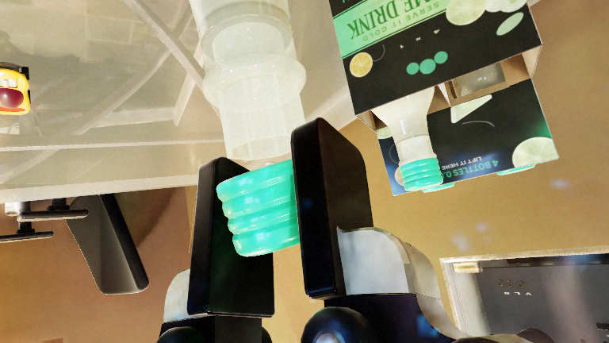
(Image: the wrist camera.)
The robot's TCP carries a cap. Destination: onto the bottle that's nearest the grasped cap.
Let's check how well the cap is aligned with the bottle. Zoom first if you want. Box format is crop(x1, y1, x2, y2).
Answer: crop(200, 130, 350, 280)
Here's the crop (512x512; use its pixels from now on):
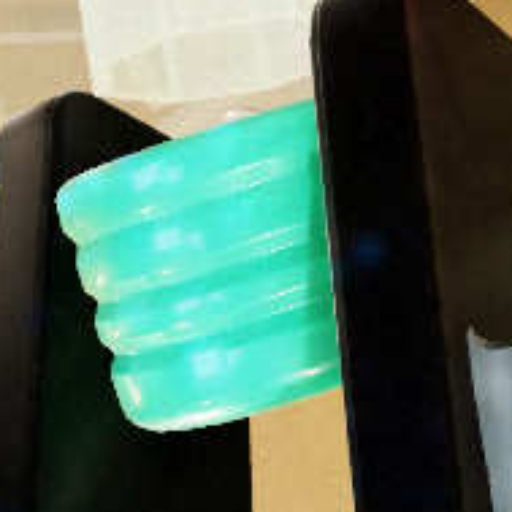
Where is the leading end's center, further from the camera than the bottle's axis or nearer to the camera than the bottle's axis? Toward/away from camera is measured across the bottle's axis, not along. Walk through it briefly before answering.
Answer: Leading end at (230, 133), bottle at (229, 61)
Gap along the axis ≈ 4.5 mm
Pushed straight on, it lands at (219, 72)
Its miss has a component of 8.6 px further from the camera
Scale that way ≈ 3.75 px/mm
Offset = 8.6 / 3.75 = 2.3 mm
Answer: further
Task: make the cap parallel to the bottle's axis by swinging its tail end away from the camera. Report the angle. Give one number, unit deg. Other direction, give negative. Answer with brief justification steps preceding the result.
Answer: If it were straight, the cap would be seen about 78° from end-on
It's seen about 87° from end-on
Its tail end leans 87 - 78 = 9° further from the camera, so its leading end points nearer to the camera
Answer: -9
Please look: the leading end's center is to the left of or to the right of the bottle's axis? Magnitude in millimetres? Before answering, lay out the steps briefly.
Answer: Leading end at (230, 133), bottle at (229, 61)
Gap along the axis ≈ 4.5 mm
Pushed straight on, it lands at (219, 72)
Its miss has a component of 11.4 px to the left
Scale that way ≈ 14.32 px/mm
Offset = 11.4 / 14.32 = 0.8 mm
Answer: 0.8 mm left
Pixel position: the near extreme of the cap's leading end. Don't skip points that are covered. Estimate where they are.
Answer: (231, 119)
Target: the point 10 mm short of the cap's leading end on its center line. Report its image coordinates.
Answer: (274, 268)
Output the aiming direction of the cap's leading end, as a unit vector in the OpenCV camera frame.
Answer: [-0.31, -0.95, 0.02]
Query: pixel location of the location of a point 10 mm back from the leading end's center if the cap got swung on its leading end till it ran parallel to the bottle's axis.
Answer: (256, 272)
